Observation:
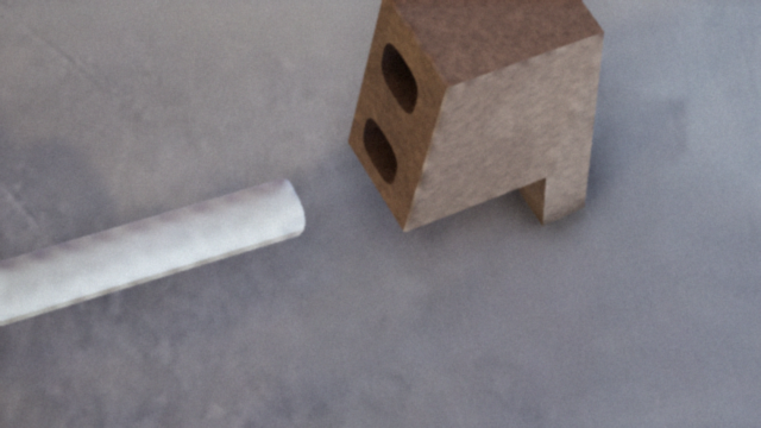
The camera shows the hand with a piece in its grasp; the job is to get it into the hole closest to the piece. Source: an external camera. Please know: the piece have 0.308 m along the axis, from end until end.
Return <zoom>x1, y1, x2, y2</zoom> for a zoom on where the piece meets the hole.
<zoom>170, 0, 530, 360</zoom>
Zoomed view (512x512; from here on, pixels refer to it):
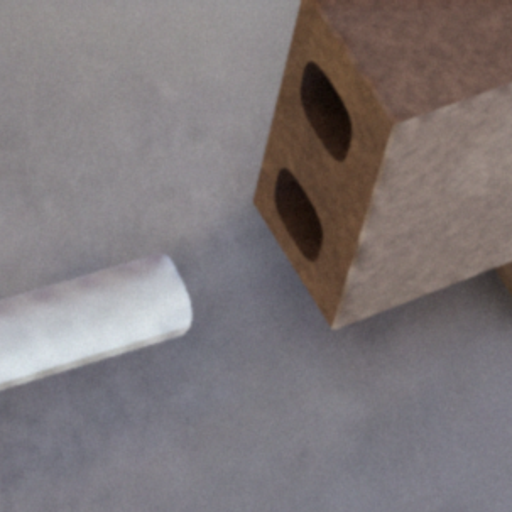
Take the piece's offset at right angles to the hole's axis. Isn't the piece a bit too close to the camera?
Yes
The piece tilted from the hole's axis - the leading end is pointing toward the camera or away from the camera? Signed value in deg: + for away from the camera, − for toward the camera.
-6
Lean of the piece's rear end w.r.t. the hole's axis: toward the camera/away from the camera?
Away
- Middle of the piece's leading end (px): (179, 291)
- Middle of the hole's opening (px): (298, 215)
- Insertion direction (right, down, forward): [0.87, -0.33, 0.38]
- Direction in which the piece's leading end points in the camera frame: [0.91, -0.29, 0.29]
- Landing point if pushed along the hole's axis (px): (319, 239)
